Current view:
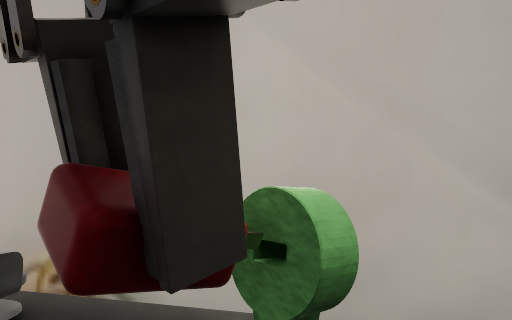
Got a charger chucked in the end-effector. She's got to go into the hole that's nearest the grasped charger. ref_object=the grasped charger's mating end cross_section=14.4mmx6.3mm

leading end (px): (249, 231)
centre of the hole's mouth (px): (269, 252)
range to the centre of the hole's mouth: 14.3 cm
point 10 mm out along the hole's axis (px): (247, 255)
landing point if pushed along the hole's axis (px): (253, 230)
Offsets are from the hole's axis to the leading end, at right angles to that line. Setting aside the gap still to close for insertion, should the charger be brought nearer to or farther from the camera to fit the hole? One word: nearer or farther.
nearer
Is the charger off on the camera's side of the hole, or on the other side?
the other side
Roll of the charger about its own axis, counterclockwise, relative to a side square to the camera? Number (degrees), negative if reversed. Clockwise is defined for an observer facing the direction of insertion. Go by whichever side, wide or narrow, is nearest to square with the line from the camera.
-28
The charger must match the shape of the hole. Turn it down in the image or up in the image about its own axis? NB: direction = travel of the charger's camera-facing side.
up
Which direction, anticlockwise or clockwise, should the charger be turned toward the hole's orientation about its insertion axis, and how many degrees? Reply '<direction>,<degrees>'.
anticlockwise,23
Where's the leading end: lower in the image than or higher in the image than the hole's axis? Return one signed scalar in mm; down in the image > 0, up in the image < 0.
-7.8
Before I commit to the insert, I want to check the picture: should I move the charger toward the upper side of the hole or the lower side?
Move it toward the lower side in the picture.
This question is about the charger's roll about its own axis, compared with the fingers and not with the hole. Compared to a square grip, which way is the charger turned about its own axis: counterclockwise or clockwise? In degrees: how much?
17° clockwise
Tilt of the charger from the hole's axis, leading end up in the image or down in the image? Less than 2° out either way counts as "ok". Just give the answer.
down
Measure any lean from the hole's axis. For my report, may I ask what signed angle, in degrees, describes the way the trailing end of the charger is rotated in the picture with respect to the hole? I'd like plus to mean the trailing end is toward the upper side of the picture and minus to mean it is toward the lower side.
+4°
